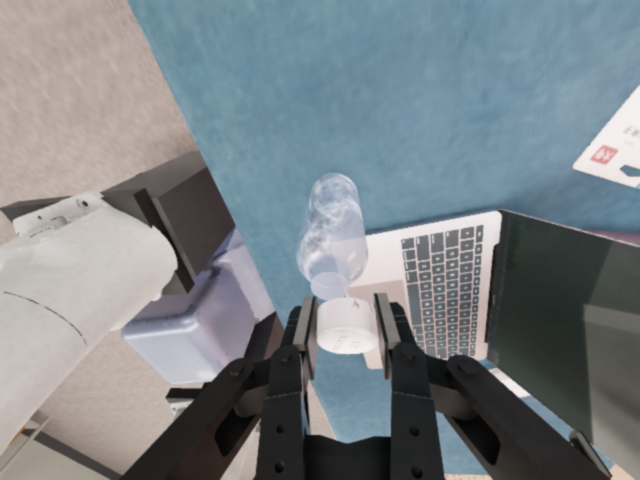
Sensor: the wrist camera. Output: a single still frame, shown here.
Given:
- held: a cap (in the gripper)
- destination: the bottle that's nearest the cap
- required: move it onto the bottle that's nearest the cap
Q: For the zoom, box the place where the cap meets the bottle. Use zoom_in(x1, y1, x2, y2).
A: zoom_in(300, 240, 440, 380)
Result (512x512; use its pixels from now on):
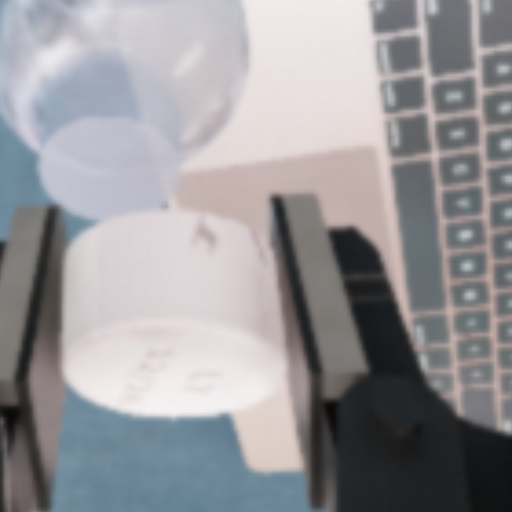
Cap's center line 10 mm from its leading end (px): (171, 328)
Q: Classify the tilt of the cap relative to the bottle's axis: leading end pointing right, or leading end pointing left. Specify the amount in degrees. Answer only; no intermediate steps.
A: 1° left
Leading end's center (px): (168, 265)
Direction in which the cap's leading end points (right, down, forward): [0.04, -0.71, 0.70]
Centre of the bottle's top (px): (109, 170)
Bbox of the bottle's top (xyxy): [38, 116, 180, 221]
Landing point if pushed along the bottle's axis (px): (166, 148)
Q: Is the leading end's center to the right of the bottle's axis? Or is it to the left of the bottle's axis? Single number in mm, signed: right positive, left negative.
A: 10.2
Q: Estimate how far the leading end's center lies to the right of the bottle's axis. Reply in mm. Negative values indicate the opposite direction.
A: 10.2
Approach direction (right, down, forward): [0.07, -0.53, 0.84]
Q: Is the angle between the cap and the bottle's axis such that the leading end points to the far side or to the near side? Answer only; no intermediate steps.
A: Near side
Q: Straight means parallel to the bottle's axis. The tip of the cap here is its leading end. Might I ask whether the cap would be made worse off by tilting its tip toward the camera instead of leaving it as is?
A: Yes
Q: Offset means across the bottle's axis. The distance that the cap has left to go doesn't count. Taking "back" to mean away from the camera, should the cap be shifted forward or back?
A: back
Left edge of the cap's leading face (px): (63, 263)
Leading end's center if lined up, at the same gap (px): (102, 288)
